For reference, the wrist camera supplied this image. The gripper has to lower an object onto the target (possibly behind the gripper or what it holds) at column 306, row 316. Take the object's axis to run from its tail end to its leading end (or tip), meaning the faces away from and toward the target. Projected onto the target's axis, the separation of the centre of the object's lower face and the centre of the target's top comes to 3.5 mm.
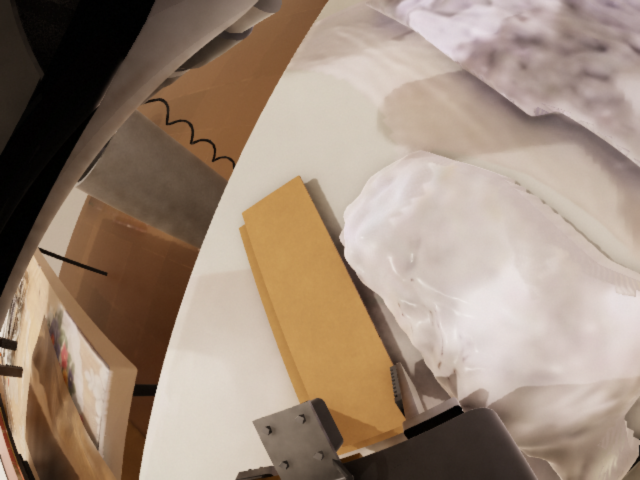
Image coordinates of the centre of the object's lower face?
(315, 301)

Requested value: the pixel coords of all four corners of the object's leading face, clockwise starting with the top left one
(243, 214), (300, 176), (418, 417), (334, 449)

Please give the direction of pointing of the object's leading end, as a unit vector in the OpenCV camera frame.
[0.37, 0.32, 0.87]

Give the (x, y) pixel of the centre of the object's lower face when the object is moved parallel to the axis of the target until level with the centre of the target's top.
(316, 302)

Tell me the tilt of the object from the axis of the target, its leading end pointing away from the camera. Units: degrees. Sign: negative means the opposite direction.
1

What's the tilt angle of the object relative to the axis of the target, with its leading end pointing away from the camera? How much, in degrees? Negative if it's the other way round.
1

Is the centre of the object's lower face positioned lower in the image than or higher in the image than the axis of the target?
Higher

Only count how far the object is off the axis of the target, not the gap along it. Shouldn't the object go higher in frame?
No

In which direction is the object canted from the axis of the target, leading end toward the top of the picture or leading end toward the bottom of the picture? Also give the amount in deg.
Up, 1°

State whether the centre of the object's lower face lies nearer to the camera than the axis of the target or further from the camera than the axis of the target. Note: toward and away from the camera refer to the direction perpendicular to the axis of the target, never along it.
Nearer

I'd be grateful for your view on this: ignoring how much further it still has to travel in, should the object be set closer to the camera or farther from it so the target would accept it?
farther
